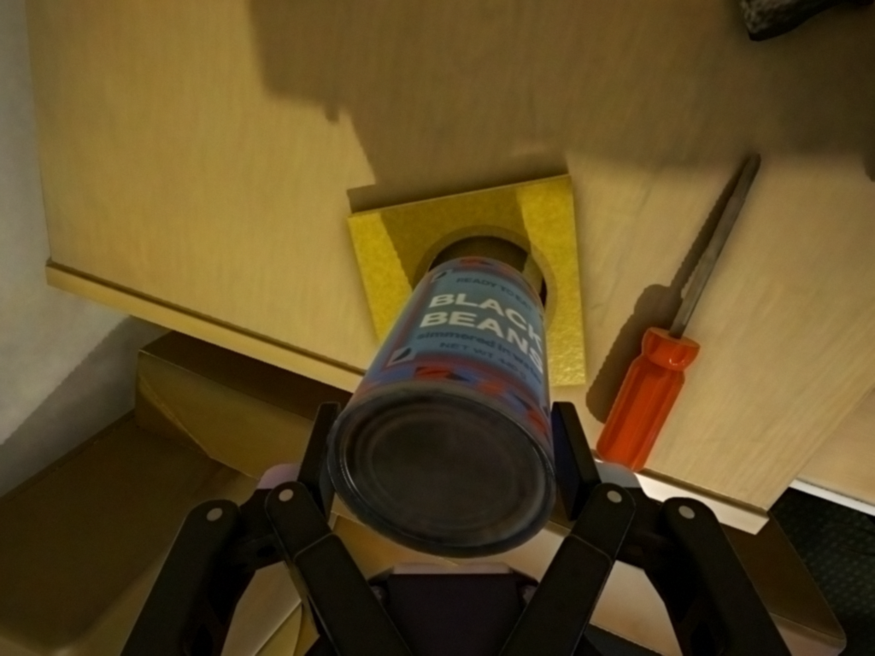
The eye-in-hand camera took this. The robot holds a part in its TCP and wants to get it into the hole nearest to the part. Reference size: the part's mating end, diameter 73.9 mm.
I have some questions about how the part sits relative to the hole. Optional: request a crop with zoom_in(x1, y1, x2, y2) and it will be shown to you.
zoom_in(330, 130, 770, 570)
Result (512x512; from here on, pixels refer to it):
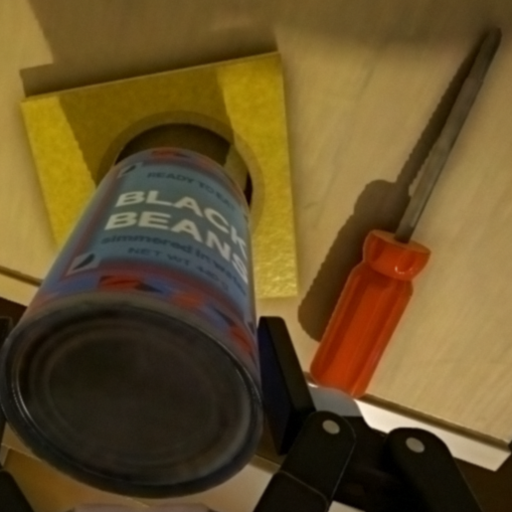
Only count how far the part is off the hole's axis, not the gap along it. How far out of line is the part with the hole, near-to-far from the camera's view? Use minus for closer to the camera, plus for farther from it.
+4.3 mm
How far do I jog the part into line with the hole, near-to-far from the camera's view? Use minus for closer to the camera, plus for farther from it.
-4.3 mm
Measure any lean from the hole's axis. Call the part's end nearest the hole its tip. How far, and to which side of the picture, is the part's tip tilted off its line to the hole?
2.0° to the left
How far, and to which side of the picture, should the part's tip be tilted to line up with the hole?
2.0° to the right
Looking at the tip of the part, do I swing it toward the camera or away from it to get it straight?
Away
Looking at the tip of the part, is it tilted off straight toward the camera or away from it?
Toward
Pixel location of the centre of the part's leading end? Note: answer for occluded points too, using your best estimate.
(169, 222)
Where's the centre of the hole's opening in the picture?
(177, 196)
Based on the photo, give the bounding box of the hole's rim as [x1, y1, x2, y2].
[106, 123, 252, 261]
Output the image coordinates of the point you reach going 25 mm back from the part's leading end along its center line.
(162, 249)
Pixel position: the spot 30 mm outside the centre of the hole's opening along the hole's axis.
(170, 217)
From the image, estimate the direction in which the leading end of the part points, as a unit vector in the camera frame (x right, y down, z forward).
[0.19, -0.47, 0.86]
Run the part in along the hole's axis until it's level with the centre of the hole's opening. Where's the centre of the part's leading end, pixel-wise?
(175, 203)
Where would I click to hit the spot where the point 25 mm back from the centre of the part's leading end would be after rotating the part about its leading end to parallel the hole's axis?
(162, 244)
